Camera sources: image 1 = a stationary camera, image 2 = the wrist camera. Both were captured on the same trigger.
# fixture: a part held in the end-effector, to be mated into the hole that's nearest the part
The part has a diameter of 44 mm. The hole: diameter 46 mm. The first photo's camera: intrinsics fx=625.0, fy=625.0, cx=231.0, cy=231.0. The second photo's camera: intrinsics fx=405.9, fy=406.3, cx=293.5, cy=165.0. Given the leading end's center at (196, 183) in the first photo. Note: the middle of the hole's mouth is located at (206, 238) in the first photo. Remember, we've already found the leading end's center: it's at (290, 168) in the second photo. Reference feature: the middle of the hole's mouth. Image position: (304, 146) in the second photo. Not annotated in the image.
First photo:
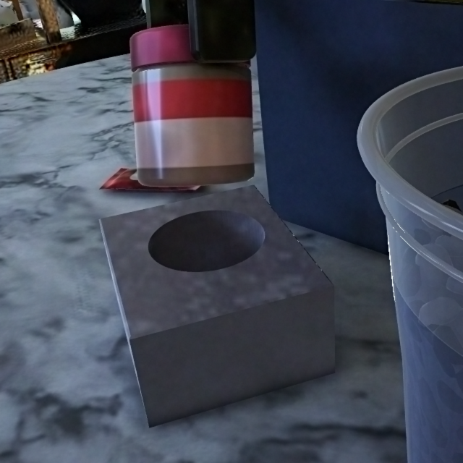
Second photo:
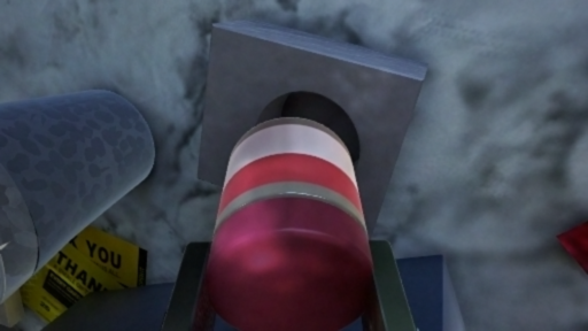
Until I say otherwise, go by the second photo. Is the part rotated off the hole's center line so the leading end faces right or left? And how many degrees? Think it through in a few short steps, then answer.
Leading end at (290, 168)
50 mm back along its center line: (290, 281)
If it were straight, that would be at (223, 241)
The difference has a component of 60.3 px right
At about 3.69 px/mm, that's 60.3 / 3.69 = 16.3 mm
Its back end leans asin(16.3 / 50) = 19° that way, so its leading end points left
=> left, 19 deg
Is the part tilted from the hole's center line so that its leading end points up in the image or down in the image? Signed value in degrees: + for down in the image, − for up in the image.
-13
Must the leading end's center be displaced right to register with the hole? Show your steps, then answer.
Leading end at (290, 168), hole at (304, 146)
Gap along the axis ≈ 23.6 mm
Pushed straight in, it lands at (309, 147)
Its miss has a component of 5.1 px right
Scale that way ≈ 2.34 px/mm
Offset = 5.1 / 2.34 = 2.2 mm
=> no
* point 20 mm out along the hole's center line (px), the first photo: (200, 193)
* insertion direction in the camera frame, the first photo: [0.09, 0.86, 0.51]
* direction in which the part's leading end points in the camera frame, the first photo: [0.04, 0.99, 0.13]
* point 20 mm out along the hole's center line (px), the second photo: (288, 164)
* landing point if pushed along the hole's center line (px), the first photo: (203, 236)
